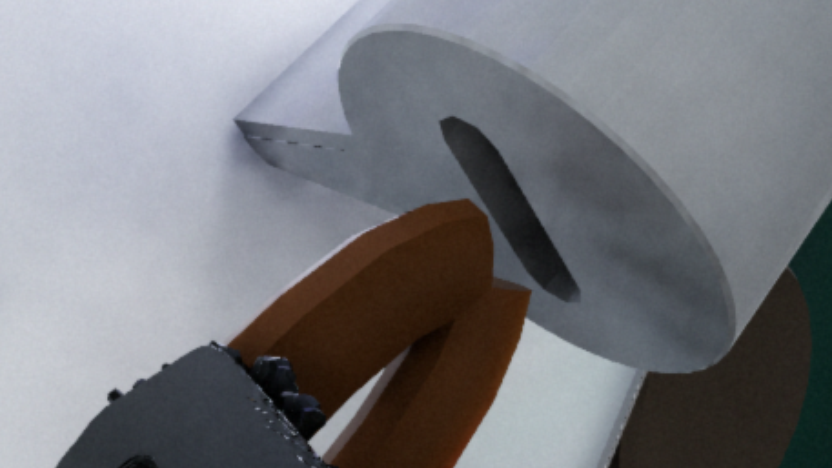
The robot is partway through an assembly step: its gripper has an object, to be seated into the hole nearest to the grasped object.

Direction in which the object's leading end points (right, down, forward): [0.64, -0.68, 0.36]
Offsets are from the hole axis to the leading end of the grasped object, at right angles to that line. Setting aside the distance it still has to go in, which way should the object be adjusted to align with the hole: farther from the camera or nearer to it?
Farther
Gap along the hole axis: 8.4 mm
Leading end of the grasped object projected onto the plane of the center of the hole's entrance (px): (533, 197)
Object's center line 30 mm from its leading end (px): (335, 425)
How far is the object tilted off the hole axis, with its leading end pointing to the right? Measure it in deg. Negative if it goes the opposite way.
1
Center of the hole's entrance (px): (513, 216)
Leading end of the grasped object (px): (495, 243)
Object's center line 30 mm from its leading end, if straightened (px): (338, 428)
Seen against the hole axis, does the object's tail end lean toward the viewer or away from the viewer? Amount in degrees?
Toward, 1 degree
